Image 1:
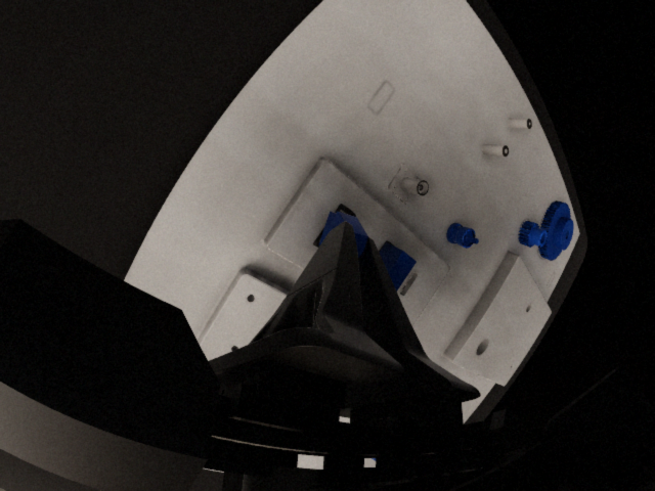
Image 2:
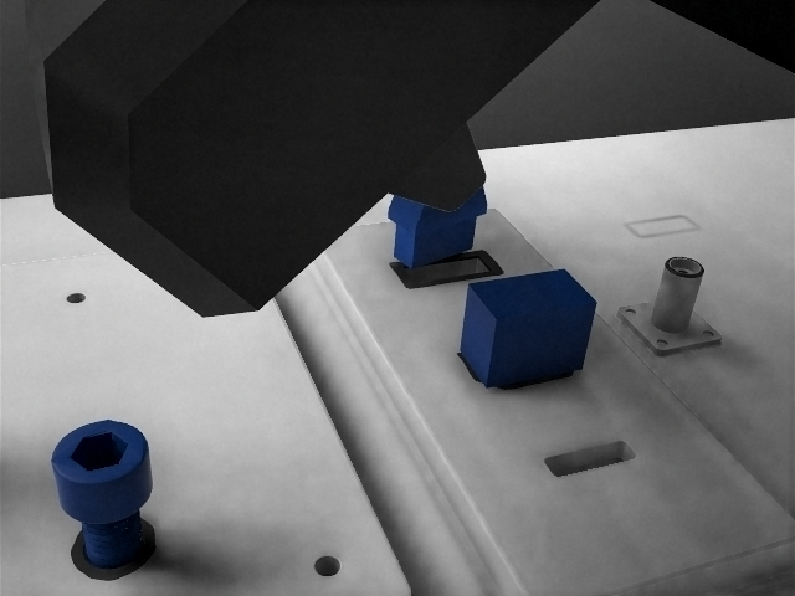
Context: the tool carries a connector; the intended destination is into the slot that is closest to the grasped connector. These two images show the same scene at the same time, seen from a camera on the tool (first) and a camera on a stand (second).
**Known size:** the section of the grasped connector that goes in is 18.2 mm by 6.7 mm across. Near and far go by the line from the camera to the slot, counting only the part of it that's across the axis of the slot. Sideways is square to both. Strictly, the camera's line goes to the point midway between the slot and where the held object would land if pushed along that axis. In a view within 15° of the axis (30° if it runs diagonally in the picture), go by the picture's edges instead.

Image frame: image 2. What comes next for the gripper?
Roll the connector 17 deg clockwise, as seen from its back end. Shift the connector 3.6 mm right and 2.1 mm to the near side. Then guide it straight in.
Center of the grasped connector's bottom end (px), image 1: (330, 230)
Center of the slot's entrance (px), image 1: (335, 229)
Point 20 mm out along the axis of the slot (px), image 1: (354, 240)
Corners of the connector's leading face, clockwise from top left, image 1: (329, 211), (341, 214), (330, 249), (318, 247)
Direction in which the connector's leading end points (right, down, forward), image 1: [-0.40, -0.27, 0.87]
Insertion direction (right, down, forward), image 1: [-0.40, -0.29, 0.87]
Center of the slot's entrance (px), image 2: (447, 268)
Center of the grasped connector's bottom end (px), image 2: (433, 252)
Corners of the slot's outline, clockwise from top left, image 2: (401, 265), (479, 254), (492, 271), (414, 282)
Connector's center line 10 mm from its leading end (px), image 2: (437, 213)
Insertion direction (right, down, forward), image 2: [-0.06, 0.83, 0.55]
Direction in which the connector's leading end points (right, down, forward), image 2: [-0.08, 0.84, 0.54]
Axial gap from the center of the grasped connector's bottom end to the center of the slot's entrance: 2.7 mm
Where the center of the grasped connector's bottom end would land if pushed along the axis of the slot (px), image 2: (432, 262)
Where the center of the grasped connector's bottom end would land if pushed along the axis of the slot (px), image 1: (327, 229)
